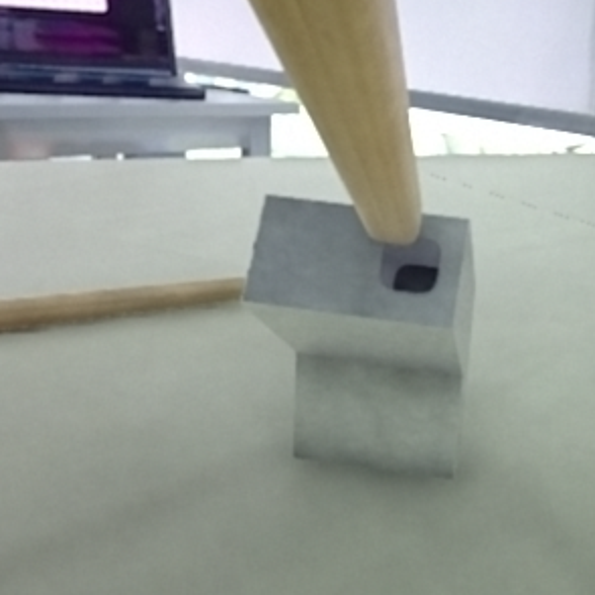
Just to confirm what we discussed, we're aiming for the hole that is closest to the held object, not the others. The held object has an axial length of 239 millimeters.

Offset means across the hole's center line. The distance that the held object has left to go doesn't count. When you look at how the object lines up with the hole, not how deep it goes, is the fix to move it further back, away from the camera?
No

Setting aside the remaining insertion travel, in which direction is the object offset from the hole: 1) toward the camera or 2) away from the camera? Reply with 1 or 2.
2

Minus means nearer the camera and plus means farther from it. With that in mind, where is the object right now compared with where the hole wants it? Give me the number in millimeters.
+6.1 mm

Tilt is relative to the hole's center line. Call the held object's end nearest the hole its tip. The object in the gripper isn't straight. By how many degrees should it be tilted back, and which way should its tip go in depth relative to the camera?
10°, tip toward the camera

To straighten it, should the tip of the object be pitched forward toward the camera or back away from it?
The tip should be pitched forward toward the camera.
